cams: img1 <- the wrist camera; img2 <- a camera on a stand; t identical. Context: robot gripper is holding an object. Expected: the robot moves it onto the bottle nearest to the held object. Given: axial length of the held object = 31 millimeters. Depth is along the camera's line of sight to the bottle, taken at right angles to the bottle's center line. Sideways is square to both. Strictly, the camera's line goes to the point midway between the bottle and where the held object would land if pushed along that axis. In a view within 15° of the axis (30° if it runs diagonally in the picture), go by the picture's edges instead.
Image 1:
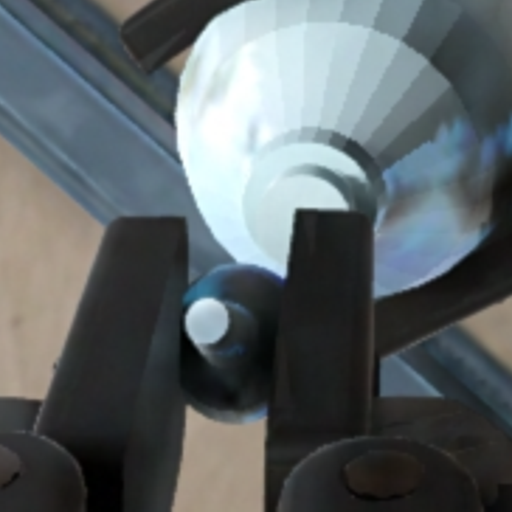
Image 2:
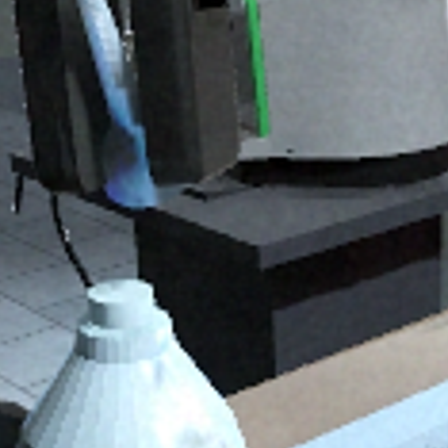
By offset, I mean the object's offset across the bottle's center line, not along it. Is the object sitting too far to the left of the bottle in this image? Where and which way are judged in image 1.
Yes
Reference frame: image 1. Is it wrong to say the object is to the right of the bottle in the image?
Yes
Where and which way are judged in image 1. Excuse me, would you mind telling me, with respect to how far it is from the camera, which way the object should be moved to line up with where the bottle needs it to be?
Nearer the camera
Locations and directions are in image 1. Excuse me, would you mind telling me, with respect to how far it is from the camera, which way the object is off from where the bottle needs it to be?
Too far from the camera
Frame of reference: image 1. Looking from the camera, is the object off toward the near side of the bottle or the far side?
Far side
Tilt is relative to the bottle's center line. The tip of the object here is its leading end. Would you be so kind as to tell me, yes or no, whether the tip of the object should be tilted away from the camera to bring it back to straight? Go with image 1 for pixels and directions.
No
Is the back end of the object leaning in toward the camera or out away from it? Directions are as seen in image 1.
toward
